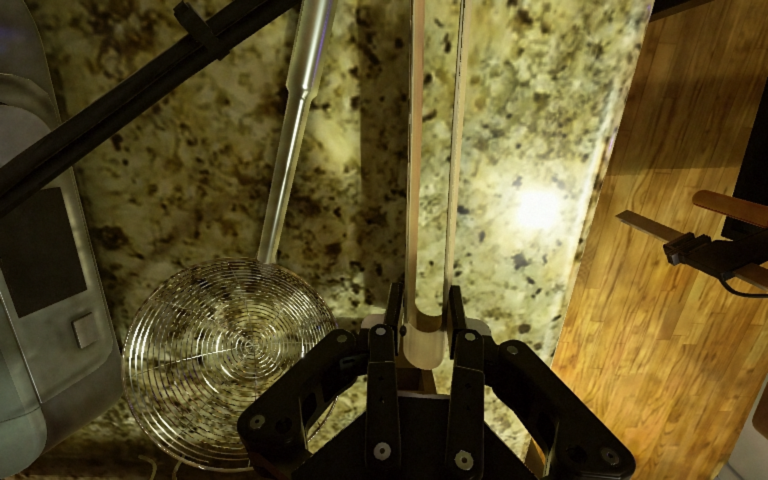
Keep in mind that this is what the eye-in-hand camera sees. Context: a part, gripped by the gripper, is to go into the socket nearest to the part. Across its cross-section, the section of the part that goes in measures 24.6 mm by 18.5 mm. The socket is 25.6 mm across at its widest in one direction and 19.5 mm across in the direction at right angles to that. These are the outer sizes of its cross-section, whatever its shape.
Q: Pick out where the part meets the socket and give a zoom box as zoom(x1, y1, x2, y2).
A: zoom(350, 210, 550, 410)
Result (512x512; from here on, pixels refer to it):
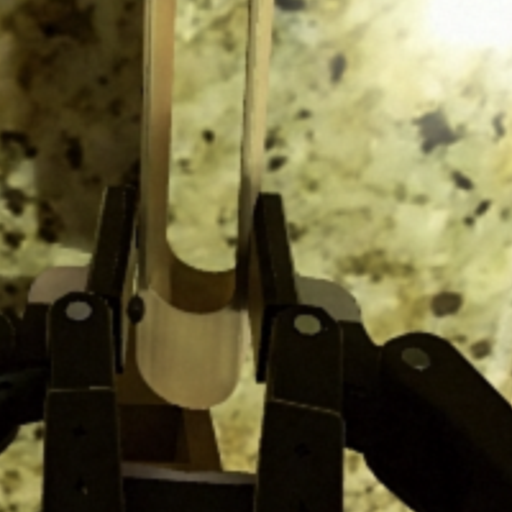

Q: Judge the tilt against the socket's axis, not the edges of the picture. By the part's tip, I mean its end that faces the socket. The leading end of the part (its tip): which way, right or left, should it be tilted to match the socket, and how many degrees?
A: Left, 4°

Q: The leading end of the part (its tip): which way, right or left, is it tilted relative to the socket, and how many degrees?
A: Right, 4°
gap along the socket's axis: 13.3 mm
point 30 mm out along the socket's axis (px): (144, 330)
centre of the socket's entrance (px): (134, 431)

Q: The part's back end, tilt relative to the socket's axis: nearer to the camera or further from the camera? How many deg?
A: 0 degrees
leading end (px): (193, 383)

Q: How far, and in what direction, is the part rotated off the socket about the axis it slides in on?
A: 20 degrees clockwise

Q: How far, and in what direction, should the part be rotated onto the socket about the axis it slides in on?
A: 20 degrees counterclockwise

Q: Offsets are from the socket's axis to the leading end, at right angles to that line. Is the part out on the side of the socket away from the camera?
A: Yes

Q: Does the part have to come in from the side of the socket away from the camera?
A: Yes

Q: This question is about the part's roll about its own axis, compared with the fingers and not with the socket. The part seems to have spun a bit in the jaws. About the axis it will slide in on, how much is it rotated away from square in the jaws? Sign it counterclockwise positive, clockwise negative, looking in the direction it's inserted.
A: -12°

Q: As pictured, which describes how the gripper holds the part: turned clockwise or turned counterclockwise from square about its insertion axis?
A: It's held turned clockwise from square.
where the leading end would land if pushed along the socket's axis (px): (187, 426)
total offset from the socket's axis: 13.7 mm
